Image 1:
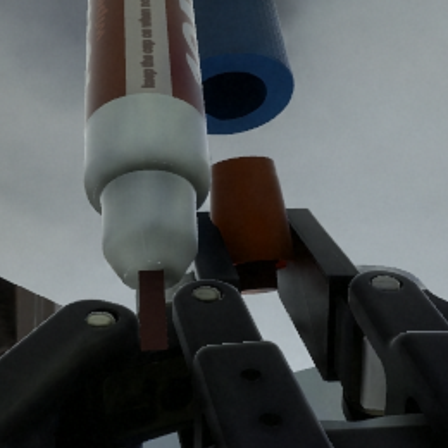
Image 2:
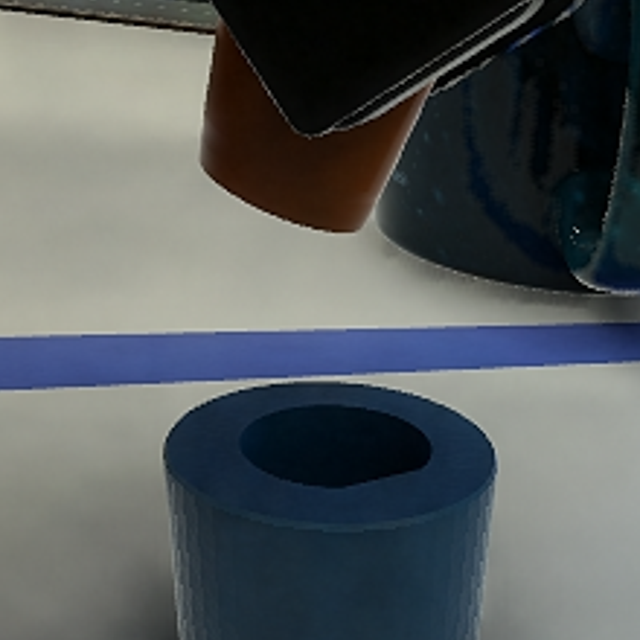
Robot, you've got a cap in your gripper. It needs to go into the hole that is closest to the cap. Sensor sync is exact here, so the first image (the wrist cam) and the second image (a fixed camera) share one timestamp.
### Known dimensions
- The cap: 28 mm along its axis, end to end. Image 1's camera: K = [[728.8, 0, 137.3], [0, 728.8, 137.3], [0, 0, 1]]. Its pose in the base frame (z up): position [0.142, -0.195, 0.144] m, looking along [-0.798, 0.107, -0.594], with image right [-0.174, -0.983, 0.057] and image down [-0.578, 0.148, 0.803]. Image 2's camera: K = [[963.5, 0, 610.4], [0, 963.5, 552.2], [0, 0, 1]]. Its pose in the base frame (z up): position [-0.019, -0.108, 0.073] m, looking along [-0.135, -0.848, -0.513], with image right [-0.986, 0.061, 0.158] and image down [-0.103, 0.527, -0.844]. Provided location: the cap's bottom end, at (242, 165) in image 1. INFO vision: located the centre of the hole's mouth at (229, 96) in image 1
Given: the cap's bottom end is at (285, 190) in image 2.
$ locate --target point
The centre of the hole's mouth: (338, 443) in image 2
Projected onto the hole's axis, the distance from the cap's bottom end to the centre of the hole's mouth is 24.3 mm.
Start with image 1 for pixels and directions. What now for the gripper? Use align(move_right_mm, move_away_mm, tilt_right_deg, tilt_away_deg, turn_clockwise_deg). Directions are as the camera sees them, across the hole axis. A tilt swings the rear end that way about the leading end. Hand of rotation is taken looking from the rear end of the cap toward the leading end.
align(-0.2, 4.9, 3, -18, 0)
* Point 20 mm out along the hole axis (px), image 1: (240, 161)
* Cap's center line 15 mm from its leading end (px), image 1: (249, 230)
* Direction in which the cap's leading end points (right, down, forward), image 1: [-0.07, -0.94, 0.32]
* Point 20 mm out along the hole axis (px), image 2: (340, 247)
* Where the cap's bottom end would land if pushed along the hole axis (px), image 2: (288, 437)
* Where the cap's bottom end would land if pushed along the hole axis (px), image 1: (228, 84)
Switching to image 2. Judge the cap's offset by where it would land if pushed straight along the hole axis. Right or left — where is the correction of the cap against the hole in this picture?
Right
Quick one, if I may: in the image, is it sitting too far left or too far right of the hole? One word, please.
left
